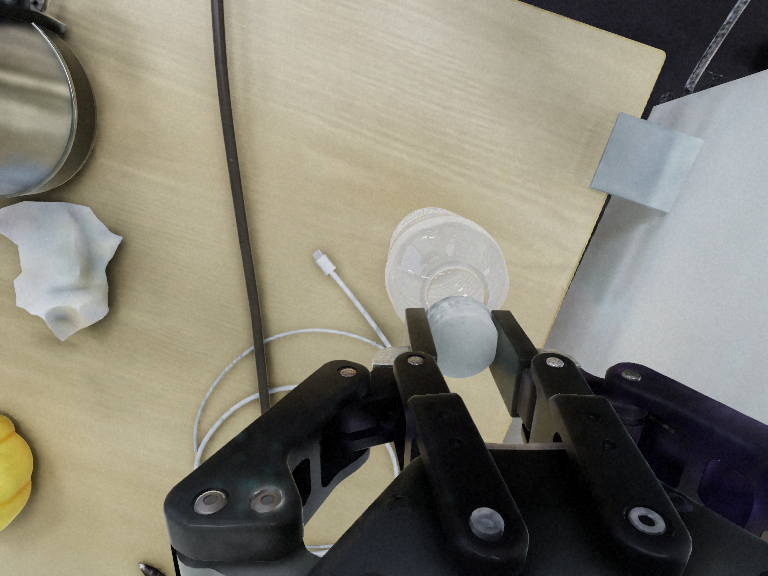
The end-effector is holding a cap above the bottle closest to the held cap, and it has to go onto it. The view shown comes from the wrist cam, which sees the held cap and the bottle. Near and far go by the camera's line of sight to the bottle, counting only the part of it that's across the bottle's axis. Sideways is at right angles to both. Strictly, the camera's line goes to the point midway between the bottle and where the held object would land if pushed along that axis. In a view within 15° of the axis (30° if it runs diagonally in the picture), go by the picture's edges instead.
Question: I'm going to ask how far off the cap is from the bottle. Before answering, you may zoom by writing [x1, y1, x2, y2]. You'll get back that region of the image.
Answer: [360, 240, 550, 430]
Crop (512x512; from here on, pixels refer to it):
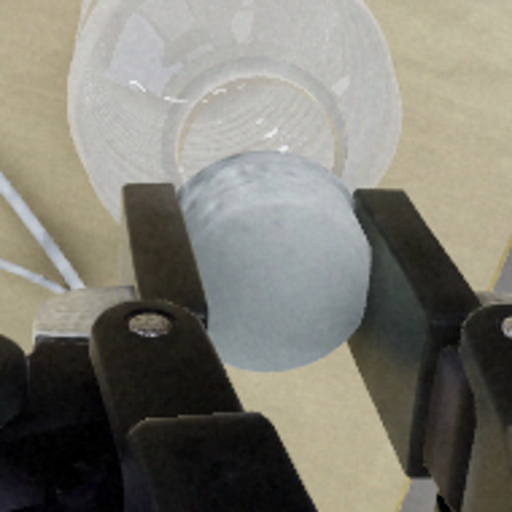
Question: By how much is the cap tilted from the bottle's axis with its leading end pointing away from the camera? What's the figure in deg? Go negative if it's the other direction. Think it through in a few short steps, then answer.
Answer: If it were straight, the cap would be seen about 19° from end-on
It's seen about 28° from end-on
Its tail end leans 28 - 19 = 9° further from the camera, so its leading end points nearer to the camera
=> -9
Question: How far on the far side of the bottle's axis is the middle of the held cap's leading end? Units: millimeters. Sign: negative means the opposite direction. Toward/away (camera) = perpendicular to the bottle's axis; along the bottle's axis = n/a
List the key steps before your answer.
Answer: Leading end at x=258, y=245, bottle at x=255, y=153
Gap along the axis ≈ 31.4 mm
Pushed straight on, it lands at x=236, y=187
Its miss has a component of 23.7 px further from the camera
Scale that way ≈ 5.95 px/mm
Offset = 23.7 / 5.95 = 4.0 mm
=> 4.0
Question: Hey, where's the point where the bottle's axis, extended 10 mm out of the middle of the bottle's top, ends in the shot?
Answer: x=263, y=168
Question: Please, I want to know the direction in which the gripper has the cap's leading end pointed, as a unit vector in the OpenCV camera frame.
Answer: [-0.03, -0.36, 0.93]
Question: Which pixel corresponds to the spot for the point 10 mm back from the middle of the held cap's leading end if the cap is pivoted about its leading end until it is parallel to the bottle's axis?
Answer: x=267, y=269
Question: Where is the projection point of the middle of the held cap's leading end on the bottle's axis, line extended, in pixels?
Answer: x=281, y=206
